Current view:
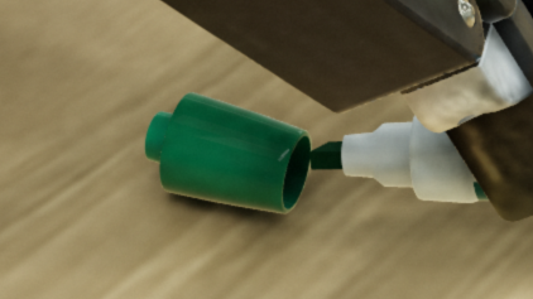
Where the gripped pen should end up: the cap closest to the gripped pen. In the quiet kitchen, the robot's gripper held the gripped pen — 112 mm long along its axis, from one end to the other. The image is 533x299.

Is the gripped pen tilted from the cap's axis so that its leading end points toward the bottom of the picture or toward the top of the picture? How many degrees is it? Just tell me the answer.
Down, 15 deg
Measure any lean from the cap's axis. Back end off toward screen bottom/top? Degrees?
Toward screen top, 15°
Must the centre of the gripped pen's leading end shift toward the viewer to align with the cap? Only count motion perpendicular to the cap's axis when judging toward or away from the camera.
No
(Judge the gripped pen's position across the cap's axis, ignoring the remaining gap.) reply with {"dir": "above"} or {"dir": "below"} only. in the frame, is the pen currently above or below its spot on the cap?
{"dir": "above"}
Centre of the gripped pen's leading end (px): [311, 157]
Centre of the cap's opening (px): [296, 172]
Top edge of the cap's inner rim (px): [306, 136]
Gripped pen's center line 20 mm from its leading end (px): [422, 156]
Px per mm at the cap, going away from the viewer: 1.5
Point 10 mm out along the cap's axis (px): [348, 186]
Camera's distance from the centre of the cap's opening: 56.7 cm
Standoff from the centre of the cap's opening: 4 mm
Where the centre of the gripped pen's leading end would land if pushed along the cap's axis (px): [289, 151]
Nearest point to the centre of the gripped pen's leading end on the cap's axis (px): [319, 178]
